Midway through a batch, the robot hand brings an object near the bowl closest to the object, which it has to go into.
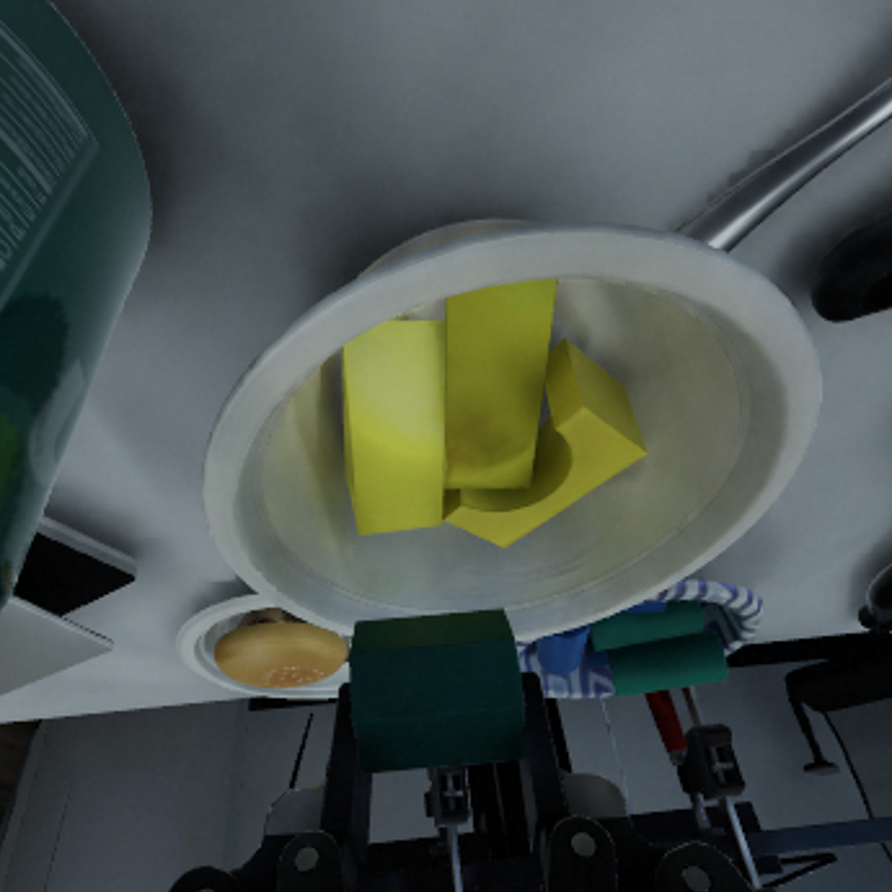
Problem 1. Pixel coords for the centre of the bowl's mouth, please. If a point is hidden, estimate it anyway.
(502, 533)

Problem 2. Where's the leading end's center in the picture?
(430, 622)

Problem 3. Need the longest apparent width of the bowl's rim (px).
556 px

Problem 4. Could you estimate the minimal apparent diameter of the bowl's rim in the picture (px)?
339 px

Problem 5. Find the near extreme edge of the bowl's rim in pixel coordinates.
(496, 285)

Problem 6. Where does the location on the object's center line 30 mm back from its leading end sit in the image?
(440, 733)

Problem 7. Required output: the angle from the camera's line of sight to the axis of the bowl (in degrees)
55°

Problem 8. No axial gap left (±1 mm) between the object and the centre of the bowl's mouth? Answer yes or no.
No

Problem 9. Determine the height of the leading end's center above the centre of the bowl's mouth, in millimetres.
20 mm

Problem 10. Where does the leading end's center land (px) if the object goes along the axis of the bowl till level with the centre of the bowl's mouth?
(424, 562)

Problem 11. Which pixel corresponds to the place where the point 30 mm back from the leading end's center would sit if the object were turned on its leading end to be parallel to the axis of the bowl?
(441, 730)

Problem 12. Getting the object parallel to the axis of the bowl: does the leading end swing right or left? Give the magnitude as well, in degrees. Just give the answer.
Left, 2°

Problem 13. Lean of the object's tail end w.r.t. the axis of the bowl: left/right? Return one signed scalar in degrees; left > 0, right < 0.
+2

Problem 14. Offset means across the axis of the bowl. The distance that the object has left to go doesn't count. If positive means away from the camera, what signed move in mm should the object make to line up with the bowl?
-9 mm

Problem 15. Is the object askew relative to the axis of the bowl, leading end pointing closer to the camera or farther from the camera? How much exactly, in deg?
Closer, 10°

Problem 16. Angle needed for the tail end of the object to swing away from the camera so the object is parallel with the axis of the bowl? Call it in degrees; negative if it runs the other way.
-10

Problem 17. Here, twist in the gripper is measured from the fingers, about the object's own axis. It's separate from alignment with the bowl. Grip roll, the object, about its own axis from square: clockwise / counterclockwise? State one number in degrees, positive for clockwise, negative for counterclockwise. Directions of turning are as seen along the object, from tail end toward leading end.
+2

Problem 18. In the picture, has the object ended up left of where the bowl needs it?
Yes

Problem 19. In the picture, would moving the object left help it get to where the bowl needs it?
No

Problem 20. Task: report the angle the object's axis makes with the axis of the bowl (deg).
10°
